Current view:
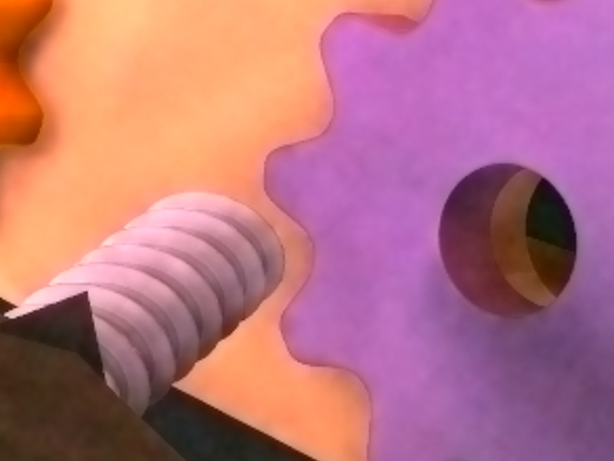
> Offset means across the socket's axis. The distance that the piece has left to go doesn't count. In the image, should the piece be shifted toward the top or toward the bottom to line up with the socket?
Toward the bottom
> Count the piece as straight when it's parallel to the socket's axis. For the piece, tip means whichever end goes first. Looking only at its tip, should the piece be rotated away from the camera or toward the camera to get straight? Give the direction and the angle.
Toward the camera, 11°
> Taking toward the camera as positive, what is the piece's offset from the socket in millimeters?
-10.9 mm
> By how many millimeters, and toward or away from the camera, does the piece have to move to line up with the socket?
10.9 mm toward the camera.
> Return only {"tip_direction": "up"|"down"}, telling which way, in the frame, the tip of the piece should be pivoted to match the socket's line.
{"tip_direction": "down"}
